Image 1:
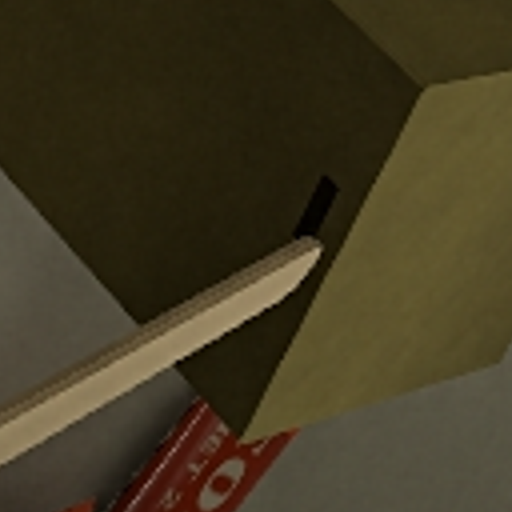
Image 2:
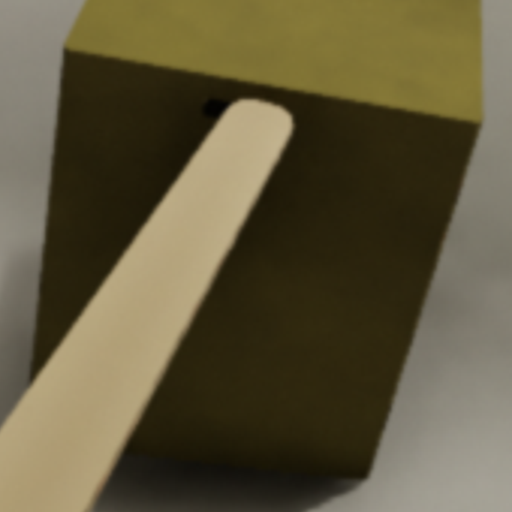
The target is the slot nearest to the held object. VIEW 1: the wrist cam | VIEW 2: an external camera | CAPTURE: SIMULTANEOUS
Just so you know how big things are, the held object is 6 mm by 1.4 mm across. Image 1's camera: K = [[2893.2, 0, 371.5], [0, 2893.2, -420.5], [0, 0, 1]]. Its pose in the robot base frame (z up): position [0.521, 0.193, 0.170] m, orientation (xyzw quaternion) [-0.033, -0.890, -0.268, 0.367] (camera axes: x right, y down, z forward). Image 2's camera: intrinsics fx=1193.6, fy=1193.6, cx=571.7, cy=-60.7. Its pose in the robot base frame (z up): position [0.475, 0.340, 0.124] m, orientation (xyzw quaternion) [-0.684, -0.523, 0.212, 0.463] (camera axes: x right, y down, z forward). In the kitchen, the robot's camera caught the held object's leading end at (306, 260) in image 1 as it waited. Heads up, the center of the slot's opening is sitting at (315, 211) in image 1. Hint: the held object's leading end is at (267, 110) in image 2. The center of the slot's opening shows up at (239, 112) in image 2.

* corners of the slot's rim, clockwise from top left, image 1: (324, 171), (340, 188), (307, 251), (291, 235)
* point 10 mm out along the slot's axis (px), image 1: (231, 231)
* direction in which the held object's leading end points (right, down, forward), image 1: [0.40, -0.02, 0.92]
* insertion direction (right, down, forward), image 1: [0.65, 0.01, 0.76]
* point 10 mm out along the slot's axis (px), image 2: (220, 186)
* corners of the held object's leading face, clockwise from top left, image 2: (242, 94), (296, 112), (291, 125), (237, 108)
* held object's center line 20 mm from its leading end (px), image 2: (205, 209)
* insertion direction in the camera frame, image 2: [-0.08, -0.50, 0.86]
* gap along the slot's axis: 2.2 mm
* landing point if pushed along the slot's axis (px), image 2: (270, 95)
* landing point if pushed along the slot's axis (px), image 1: (324, 255)

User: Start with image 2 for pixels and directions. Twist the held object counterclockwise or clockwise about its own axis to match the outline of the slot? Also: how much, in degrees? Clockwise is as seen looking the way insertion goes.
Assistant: 4 degrees counterclockwise

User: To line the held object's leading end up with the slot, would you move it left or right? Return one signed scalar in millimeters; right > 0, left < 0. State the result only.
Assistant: -2.3

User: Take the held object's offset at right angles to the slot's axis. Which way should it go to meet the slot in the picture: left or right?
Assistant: Left

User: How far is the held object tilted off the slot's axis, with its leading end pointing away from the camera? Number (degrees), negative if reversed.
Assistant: 16

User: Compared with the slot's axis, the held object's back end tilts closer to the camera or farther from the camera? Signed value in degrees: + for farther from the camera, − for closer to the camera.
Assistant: -16

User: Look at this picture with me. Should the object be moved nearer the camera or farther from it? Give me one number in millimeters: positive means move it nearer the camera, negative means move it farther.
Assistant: -2.7 mm

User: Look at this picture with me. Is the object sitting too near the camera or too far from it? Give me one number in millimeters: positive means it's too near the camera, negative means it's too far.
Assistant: +2.7 mm

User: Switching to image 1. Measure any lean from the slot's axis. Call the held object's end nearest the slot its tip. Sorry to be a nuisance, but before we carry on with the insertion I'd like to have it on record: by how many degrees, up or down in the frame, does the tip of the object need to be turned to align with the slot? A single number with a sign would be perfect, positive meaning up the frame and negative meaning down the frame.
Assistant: -7°

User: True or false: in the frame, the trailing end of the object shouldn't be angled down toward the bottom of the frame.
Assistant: True

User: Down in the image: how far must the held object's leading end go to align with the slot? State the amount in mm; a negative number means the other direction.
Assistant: -3.6
